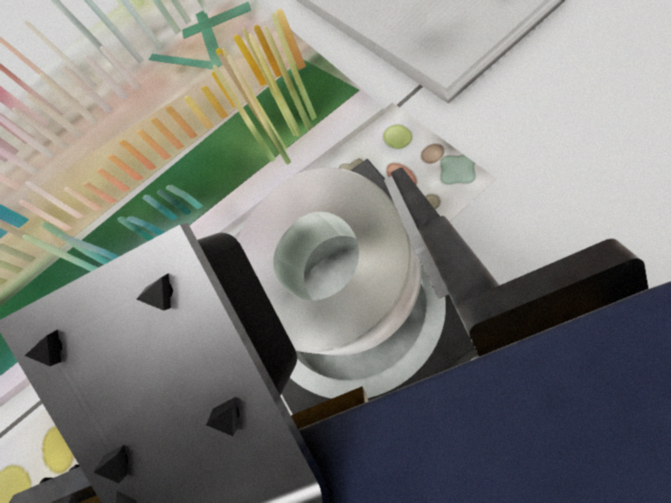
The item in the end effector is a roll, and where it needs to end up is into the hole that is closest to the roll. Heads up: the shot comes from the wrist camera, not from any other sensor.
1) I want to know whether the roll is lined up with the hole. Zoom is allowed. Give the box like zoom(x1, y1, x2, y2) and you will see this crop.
zoom(220, 100, 500, 380)
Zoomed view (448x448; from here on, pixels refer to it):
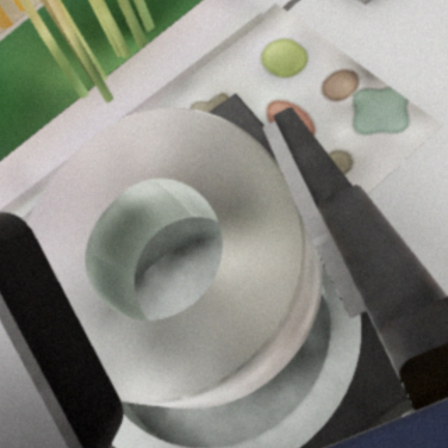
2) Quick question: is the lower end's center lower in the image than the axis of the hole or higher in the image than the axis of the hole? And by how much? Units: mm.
Higher, 7.0 mm
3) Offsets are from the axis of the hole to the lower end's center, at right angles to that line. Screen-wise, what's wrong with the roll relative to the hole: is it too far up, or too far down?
It's too far up on the screen.
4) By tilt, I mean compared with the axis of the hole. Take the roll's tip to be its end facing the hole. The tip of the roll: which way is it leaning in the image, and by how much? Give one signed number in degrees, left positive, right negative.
-4.3°
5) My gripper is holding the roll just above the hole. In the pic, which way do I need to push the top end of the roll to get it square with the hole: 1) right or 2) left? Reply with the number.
1
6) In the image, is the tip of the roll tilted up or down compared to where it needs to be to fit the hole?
up
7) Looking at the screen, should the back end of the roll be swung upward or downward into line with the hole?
upward
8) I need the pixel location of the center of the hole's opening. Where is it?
(207, 323)
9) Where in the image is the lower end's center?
(192, 276)
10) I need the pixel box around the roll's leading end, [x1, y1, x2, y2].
[75, 155, 323, 408]
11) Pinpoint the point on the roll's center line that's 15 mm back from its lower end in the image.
(173, 263)
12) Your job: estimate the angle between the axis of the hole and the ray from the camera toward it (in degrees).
19.8 deg
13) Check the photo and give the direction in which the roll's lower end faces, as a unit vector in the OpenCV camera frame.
[0.31, 0.25, 0.92]
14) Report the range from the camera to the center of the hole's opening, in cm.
19.7 cm
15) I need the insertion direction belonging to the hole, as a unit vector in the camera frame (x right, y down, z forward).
[0.24, 0.37, 0.90]
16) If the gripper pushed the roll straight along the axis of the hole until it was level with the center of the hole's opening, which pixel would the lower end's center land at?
(208, 299)
